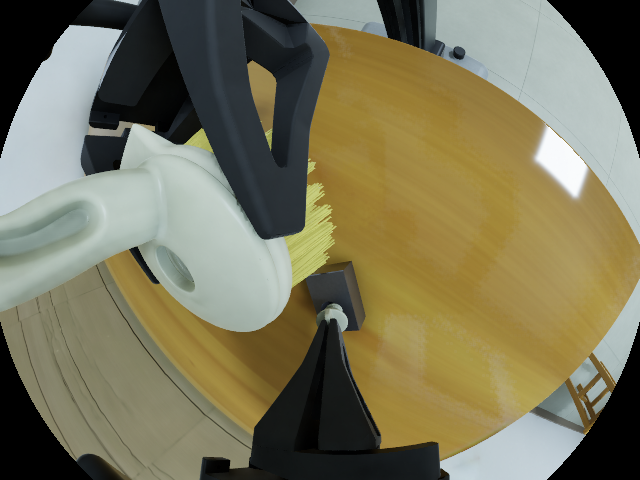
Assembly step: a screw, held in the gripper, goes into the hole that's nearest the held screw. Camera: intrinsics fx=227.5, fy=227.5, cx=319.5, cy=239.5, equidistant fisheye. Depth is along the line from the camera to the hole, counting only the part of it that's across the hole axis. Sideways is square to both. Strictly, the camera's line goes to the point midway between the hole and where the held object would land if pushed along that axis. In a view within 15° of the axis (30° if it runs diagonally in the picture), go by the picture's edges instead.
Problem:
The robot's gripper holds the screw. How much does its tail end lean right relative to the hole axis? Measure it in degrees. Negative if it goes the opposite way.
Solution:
13
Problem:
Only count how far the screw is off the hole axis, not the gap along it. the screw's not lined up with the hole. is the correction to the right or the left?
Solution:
to the left
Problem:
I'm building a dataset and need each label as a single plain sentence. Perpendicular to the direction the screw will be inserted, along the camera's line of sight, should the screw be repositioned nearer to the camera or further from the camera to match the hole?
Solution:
It should be repositioned further from the camera.
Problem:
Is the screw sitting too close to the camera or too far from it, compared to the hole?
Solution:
Too close
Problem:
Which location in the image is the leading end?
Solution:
(334, 309)
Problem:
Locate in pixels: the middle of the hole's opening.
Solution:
(330, 310)
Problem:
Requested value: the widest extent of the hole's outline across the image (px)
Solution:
21 px
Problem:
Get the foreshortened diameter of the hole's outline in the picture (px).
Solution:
17 px
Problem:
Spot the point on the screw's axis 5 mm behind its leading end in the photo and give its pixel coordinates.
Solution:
(333, 313)
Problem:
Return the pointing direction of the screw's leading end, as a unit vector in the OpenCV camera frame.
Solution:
[0.14, -0.26, 0.96]
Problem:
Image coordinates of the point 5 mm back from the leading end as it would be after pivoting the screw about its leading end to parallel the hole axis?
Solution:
(331, 313)
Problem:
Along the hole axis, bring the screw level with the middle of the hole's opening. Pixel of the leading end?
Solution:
(335, 308)
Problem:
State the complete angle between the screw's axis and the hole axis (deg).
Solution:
15°
